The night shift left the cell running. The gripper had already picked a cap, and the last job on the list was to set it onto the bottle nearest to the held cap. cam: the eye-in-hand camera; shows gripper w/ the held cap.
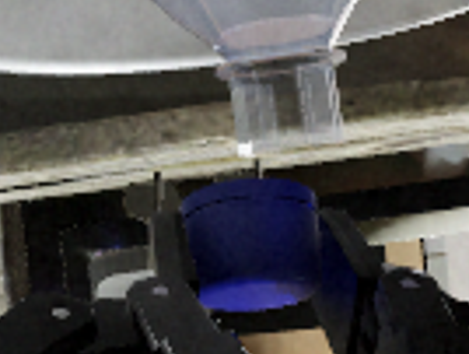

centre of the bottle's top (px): (292, 149)
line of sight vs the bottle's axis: 86°
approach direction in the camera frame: [-0.11, -0.99, 0.08]
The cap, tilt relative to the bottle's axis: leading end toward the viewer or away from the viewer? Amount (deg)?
21° away
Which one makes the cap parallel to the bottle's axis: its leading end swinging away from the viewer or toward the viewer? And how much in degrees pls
21° toward
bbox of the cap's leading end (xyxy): [179, 177, 314, 228]
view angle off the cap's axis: 69°
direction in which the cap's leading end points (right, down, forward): [0.01, -0.91, 0.42]
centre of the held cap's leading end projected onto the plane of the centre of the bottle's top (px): (241, 154)
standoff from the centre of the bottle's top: 11.6 mm
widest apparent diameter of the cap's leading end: 136 px
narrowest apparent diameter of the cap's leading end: 49 px
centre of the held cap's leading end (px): (247, 205)
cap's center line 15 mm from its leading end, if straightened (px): (254, 269)
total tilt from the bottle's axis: 21°
